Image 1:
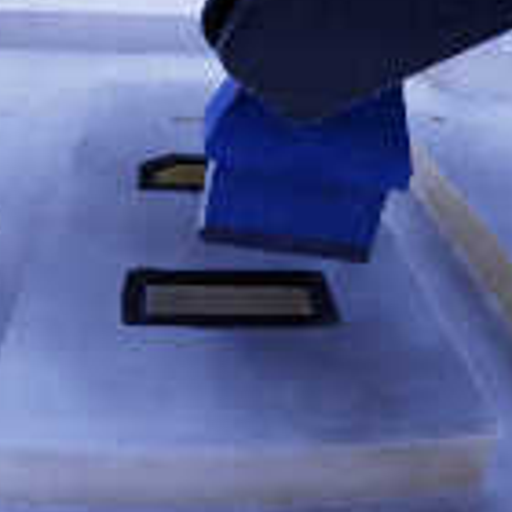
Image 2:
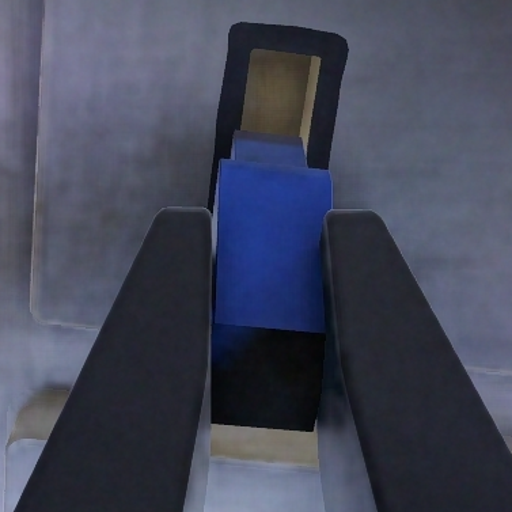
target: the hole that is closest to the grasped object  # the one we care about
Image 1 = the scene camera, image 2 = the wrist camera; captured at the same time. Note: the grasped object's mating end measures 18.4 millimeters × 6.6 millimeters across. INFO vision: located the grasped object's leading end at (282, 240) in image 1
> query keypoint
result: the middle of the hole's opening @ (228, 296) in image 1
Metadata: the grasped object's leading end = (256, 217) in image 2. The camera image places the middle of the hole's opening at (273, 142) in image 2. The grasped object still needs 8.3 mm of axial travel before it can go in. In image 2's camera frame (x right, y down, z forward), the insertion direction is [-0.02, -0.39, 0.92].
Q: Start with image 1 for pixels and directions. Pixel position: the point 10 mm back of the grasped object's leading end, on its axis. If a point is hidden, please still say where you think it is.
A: (302, 155)
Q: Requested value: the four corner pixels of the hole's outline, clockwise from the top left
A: (145, 278), (305, 280), (316, 314), (143, 313)
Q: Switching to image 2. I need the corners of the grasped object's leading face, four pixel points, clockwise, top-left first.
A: (233, 129), (302, 136), (275, 296), (213, 290)
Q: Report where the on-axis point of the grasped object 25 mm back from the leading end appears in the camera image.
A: (265, 374)
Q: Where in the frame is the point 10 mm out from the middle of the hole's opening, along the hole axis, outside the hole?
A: (277, 173)
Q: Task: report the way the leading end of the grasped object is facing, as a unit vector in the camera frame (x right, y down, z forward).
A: [-0.03, -0.51, 0.86]
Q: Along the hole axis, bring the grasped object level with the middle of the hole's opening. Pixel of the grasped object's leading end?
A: (254, 189)
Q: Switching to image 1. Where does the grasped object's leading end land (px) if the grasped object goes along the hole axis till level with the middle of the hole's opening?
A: (276, 303)
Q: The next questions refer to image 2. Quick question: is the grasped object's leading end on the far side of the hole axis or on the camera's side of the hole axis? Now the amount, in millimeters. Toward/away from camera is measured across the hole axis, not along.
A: Far side, 5.1 mm
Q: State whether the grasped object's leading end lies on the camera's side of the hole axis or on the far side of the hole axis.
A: Far side
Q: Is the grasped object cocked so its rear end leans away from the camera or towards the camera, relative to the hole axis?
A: Away
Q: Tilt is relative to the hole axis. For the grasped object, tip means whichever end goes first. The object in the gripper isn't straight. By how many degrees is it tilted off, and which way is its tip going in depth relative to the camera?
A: 7.8°, tip toward the camera
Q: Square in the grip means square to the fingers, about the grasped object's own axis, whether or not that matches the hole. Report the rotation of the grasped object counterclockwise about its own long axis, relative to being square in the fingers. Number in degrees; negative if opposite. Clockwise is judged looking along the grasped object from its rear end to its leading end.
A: -6.1
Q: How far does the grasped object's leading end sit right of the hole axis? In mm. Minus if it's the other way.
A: -2.4
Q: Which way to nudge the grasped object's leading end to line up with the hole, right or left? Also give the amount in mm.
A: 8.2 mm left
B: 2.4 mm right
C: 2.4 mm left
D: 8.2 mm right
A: B
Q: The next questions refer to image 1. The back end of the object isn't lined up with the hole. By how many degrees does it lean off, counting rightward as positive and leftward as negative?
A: +7.3°
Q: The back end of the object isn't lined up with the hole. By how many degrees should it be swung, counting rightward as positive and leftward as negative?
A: -7.3°
